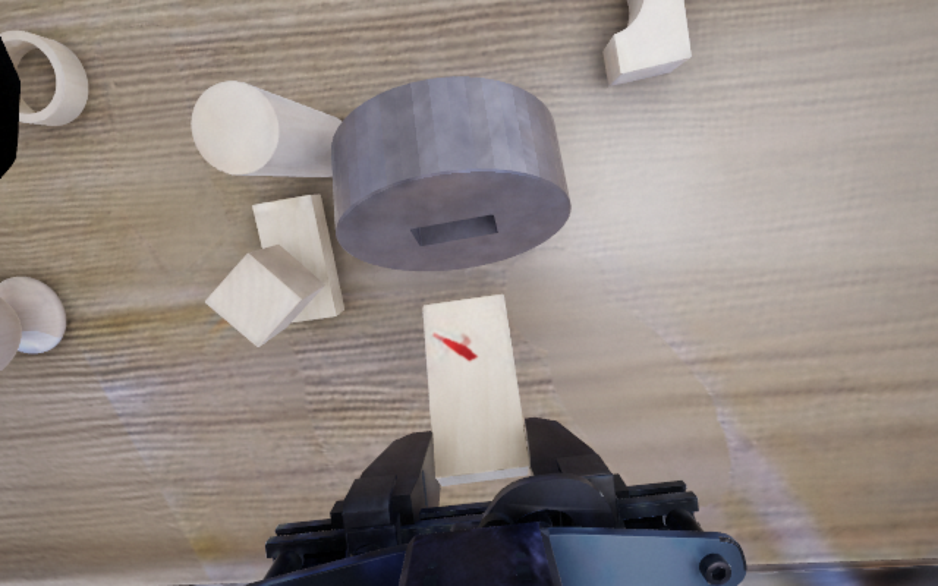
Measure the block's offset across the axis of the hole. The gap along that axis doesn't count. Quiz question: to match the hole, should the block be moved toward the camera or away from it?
Away from it
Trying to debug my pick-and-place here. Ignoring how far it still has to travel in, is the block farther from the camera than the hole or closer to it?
Closer
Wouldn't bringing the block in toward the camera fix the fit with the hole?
No
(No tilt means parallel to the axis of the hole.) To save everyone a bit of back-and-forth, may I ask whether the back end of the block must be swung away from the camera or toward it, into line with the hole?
Away
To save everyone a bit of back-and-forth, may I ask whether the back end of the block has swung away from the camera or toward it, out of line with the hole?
Toward
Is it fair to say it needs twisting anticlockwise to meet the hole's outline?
Yes
